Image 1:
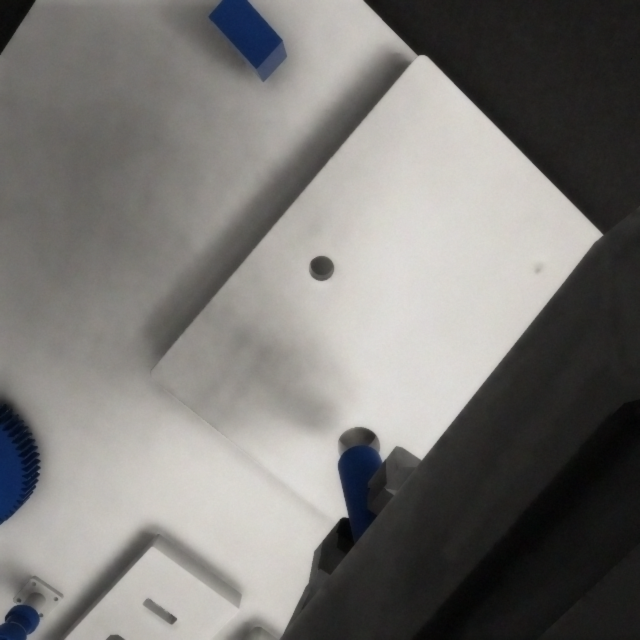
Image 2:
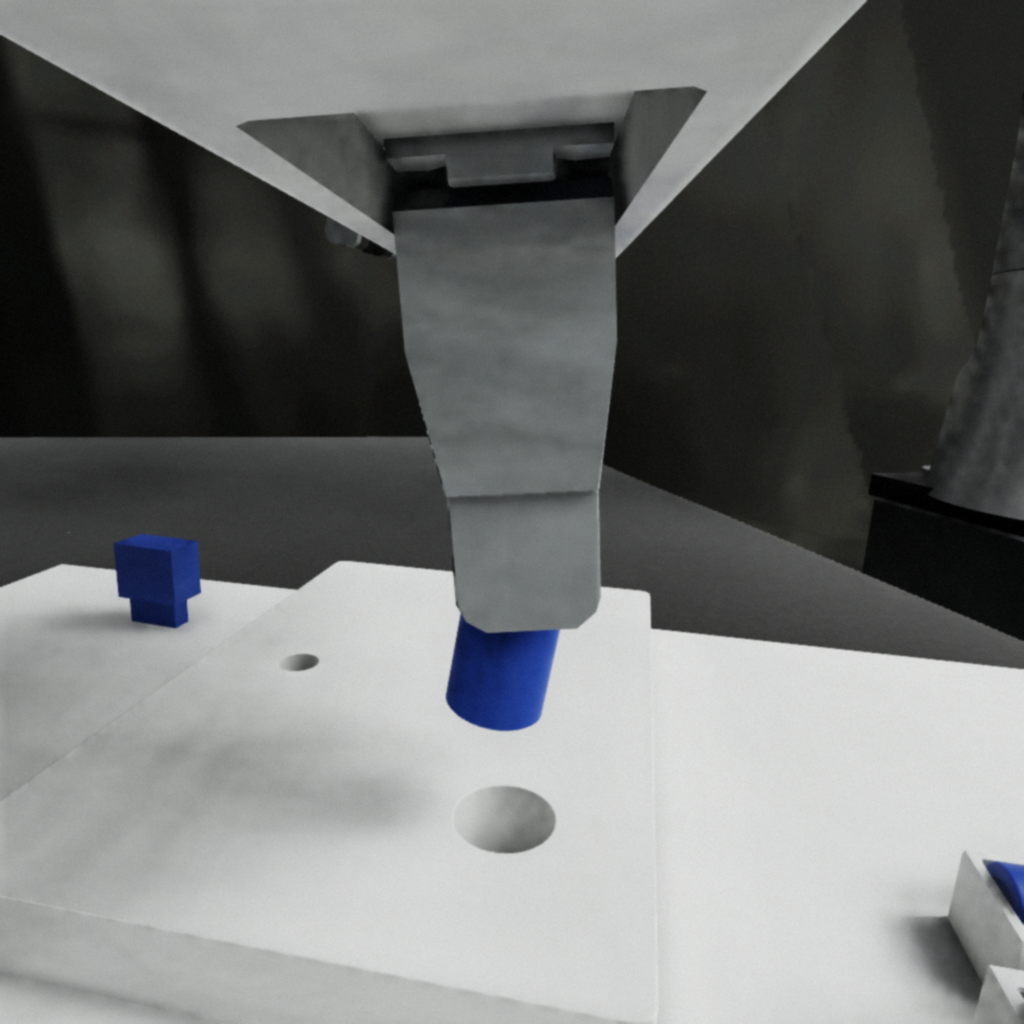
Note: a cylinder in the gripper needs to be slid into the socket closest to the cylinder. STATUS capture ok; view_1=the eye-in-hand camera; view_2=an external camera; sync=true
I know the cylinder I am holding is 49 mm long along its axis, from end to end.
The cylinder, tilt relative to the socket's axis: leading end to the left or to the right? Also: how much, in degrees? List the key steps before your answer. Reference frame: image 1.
Leading end at (359, 463)
20 mm back along its center line: (370, 501)
If it were straight, that would be at (363, 496)
The difference has a component of 6.6 px to the right
At about 3.15 px/mm, that's 6.6 / 3.15 = 2.1 mm
Its tail end leans asin(2.1 / 20) = 6° that way, so its leading end points to the left
=> left, 6 degrees
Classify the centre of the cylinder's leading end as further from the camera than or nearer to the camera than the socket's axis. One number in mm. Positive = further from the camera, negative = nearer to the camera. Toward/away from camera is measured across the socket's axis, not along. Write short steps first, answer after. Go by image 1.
Image 1: leading end at (359, 463), socket at (358, 446)
Image 2: leading end at (493, 705), socket at (504, 816)
Let g be the gap along the axis, d the offset away from image 1's camera, and s the offset to the right in image 1
s ≈ -0.4 mm
In image 1 it looks 5.9 mm out along the axis: 0.48 g + 0.88 d = 5.9
In image 2 it looks 16.5 mm out along the axis: 0.8 g - 0.47 d + 0.38 s = 16.5
Solving: g = 18.7 mm, d = -3.5 mm
=> -3.5
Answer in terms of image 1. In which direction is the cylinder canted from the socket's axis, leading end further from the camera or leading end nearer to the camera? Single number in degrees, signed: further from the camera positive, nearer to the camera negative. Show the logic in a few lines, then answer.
If it were straight, the cylinder would be seen about 30° from end-on
It's seen about 36° from end-on
Its tail end leans 36 - 30 = 6° further from the camera, so its leading end points nearer to the camera
=> -6
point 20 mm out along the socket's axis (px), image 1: (361, 474)
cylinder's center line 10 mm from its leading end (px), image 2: (504, 649)
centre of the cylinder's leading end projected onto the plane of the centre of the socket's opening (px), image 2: (489, 806)
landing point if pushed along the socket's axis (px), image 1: (356, 438)
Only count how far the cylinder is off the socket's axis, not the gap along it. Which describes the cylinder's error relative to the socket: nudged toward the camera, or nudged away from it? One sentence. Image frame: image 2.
It's nudged away from the camera.
